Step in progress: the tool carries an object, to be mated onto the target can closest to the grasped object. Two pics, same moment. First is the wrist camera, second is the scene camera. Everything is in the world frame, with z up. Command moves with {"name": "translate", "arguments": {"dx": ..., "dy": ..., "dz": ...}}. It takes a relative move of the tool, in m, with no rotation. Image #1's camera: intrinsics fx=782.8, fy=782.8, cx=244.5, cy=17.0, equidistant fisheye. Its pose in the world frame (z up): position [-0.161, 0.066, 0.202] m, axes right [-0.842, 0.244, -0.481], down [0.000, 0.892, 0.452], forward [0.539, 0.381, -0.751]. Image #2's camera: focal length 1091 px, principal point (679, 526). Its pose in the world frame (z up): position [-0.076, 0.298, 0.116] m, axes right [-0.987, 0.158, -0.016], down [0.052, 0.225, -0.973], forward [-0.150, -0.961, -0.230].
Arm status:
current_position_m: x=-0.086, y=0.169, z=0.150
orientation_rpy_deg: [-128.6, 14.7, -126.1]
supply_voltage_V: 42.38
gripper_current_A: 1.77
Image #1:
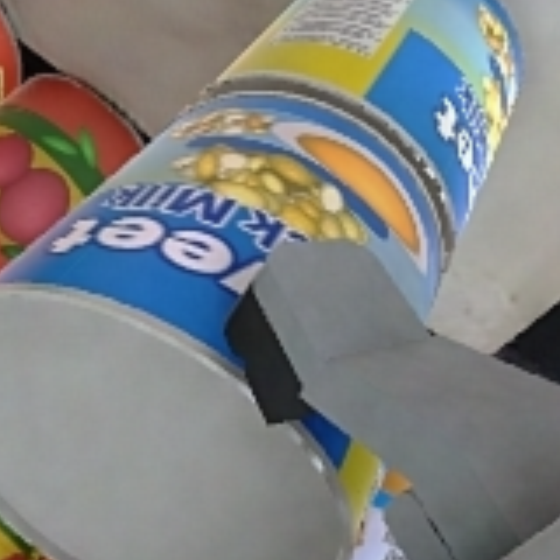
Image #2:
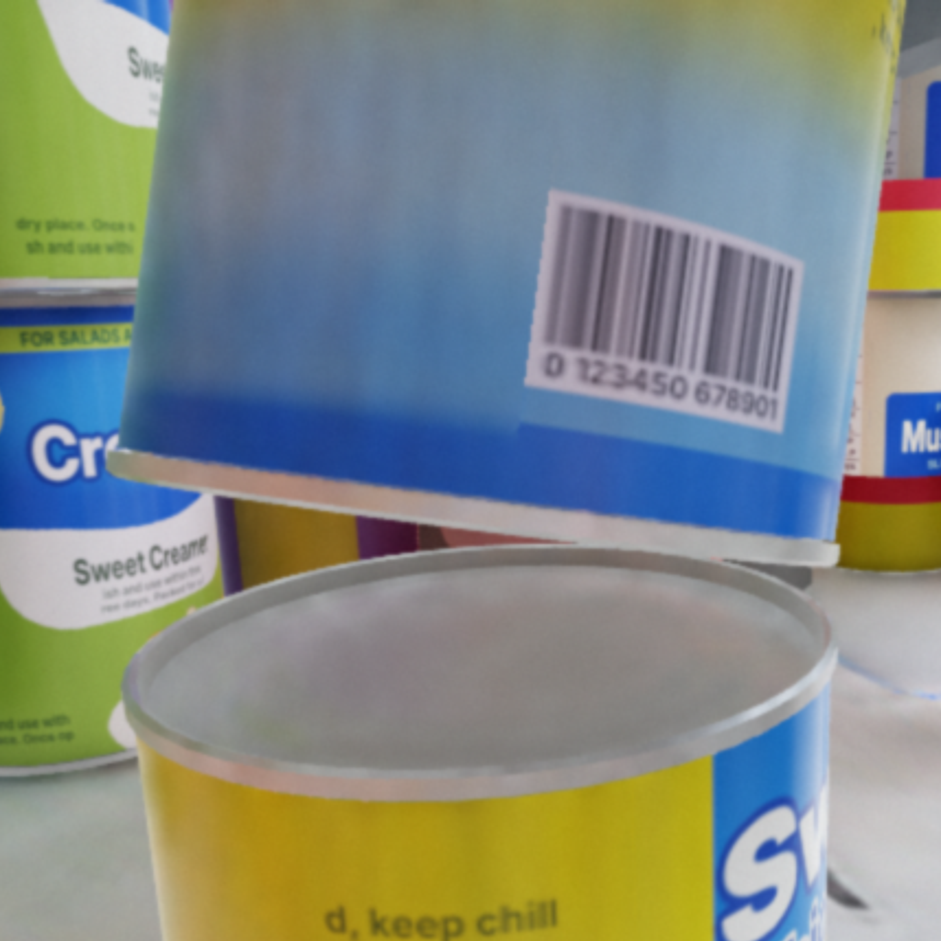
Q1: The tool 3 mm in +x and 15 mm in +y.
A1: {"name": "translate", "arguments": {"dx": 0.003, "dy": 0.015, "dz": 0.000}}
